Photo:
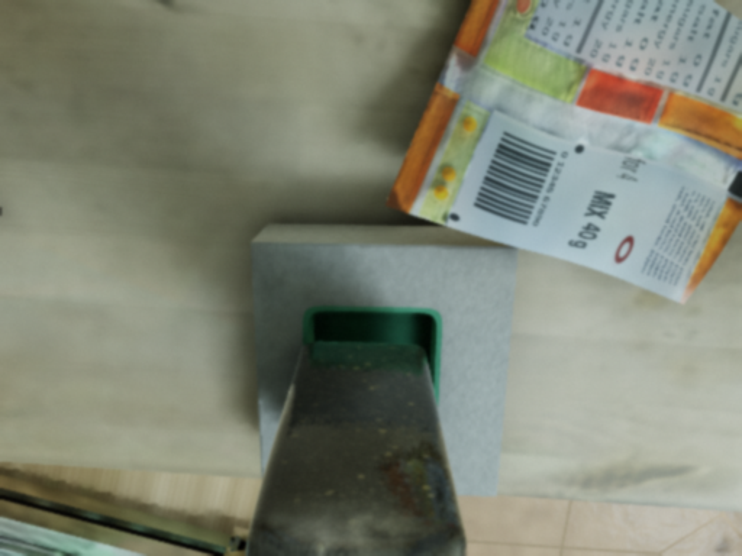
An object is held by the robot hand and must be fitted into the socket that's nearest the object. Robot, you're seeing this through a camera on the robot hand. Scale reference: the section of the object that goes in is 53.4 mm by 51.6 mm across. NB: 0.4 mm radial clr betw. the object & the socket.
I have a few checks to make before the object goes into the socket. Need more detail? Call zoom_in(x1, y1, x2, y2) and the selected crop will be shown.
zoom_in(150, 186, 520, 556)
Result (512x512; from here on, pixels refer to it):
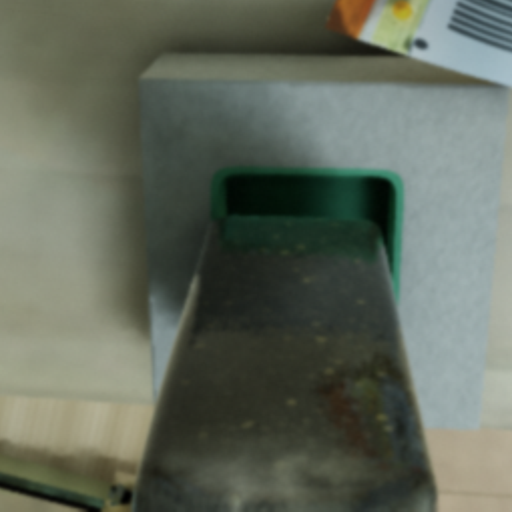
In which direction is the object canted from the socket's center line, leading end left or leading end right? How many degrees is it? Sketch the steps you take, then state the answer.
Leading end at x=293, y=289
50 mm back along its center line: x=289, y=383
If it were straight, that would be at x=286, y=383
The difference has a component of 3.0 px right
At about 3.94 px/mm, that's 3.0 / 3.94 = 0.8 mm
Its tail end leans asin(0.8 / 50) = 1° that way, so its leading end points left
Answer: left, 1 deg
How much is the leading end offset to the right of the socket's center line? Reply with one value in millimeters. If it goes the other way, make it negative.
-3.4
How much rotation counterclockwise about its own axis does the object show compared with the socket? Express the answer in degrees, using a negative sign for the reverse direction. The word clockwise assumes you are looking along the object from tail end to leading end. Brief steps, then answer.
Across its leading end, its midline runs from x=209, y=287 to x=376, y=292
Matched to the socket, that would run from x=209, y=288 to x=376, y=290
So it's rolled about 1° clockwise
Answer: -1
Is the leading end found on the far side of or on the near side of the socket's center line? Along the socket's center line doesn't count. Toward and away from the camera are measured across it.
far side
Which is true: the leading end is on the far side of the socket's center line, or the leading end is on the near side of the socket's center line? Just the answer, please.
far side
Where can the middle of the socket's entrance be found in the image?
x=306, y=254
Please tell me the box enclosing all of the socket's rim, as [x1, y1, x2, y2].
[217, 173, 397, 330]
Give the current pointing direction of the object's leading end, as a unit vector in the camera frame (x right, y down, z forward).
[0.00, -0.28, 0.96]
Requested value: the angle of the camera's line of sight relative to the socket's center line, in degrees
25 deg
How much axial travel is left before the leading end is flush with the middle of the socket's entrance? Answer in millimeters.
0.8 mm
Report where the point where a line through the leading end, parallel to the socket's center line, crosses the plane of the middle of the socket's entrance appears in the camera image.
x=293, y=288
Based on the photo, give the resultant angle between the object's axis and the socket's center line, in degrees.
1 deg
